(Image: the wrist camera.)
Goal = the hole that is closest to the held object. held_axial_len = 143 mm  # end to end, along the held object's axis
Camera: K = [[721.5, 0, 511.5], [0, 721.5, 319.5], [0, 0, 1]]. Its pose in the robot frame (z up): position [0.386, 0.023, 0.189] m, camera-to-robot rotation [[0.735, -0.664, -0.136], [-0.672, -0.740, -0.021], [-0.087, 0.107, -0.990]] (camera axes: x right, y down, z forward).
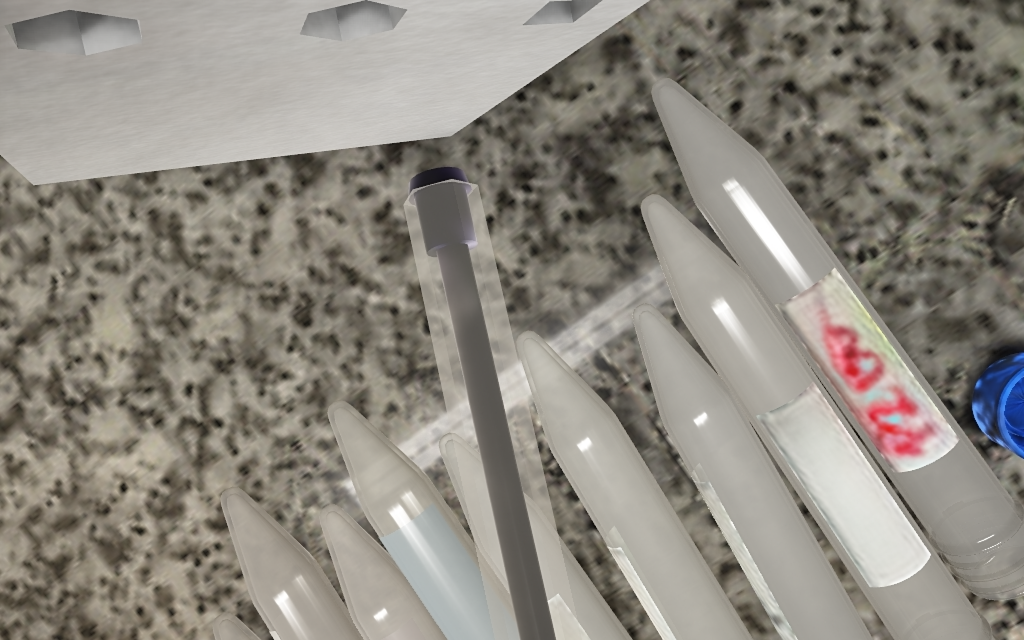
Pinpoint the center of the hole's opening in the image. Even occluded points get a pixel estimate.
[353, 22]

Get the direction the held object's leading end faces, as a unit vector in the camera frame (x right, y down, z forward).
[-0.22, -0.96, 0.16]

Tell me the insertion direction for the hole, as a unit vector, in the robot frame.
[0.52, 0.85, 0.00]

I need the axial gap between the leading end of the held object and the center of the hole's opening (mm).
17 mm

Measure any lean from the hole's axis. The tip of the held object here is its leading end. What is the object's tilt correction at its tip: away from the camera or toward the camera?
The tip needs 14° toward the camera.

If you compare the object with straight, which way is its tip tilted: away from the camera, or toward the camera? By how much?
Away from the camera, 14 degrees

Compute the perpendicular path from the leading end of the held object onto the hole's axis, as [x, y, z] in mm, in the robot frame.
[-4.5, 2.7, 0.5]

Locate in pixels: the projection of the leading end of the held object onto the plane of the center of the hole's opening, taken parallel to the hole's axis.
[402, 11]

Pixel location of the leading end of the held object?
[436, 177]
